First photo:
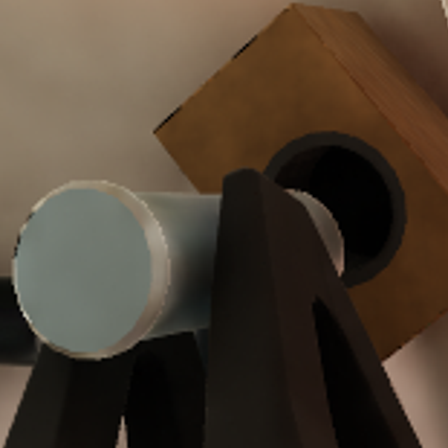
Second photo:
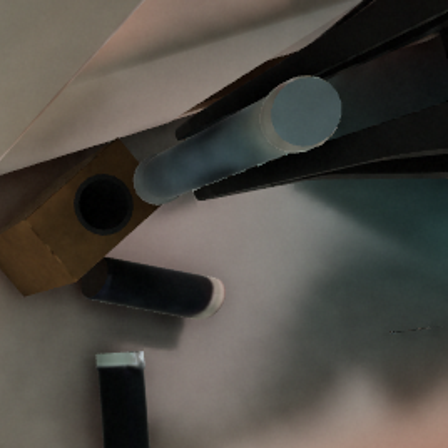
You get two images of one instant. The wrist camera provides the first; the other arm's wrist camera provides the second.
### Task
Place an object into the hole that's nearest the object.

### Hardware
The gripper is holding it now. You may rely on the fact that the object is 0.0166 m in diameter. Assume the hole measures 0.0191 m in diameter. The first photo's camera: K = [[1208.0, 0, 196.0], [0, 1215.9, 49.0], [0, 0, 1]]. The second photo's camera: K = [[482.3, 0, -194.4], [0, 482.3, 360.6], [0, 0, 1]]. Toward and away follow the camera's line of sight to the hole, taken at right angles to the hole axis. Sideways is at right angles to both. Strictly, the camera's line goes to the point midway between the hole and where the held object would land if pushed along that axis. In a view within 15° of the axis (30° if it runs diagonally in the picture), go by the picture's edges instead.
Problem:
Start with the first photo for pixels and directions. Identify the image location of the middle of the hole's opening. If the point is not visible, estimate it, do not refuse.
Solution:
(329, 210)
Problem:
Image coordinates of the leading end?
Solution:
(286, 253)
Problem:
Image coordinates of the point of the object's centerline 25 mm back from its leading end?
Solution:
(200, 259)
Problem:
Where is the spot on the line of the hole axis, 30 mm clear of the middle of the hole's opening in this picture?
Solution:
(262, 237)
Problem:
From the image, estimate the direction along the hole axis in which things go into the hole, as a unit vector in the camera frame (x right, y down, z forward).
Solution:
[0.38, 0.01, 0.92]
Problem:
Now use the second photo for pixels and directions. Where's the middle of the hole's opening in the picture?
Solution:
(103, 204)
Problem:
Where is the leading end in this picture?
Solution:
(157, 179)
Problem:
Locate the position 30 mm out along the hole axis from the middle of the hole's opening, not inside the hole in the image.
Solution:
(167, 172)
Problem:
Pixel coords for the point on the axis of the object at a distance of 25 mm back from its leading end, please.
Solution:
(218, 152)
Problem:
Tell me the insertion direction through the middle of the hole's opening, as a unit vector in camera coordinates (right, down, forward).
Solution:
[-0.06, 0.01, 1.00]
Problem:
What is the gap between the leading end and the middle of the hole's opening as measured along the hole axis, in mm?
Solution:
22.5 mm
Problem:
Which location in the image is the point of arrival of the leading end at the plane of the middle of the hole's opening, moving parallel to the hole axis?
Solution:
(111, 202)
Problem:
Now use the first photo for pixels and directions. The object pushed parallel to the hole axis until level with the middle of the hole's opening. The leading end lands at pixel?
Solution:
(333, 231)
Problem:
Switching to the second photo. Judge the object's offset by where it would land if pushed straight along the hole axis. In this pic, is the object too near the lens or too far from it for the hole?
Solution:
Too far
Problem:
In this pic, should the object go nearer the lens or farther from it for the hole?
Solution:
Nearer
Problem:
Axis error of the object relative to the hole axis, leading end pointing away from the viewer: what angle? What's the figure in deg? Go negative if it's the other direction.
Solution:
8
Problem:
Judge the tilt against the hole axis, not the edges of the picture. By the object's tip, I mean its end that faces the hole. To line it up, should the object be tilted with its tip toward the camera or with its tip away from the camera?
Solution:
Tilt it 8° with its tip toward the camera.
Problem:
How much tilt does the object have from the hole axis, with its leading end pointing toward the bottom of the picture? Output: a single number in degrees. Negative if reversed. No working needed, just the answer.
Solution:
-1
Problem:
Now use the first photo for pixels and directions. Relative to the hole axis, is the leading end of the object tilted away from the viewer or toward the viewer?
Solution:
Toward
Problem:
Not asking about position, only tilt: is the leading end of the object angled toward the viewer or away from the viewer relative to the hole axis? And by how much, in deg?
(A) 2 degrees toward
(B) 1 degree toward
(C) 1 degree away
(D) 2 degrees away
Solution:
A
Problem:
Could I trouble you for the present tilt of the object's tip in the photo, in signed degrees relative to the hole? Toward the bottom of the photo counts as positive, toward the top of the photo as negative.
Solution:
+8°
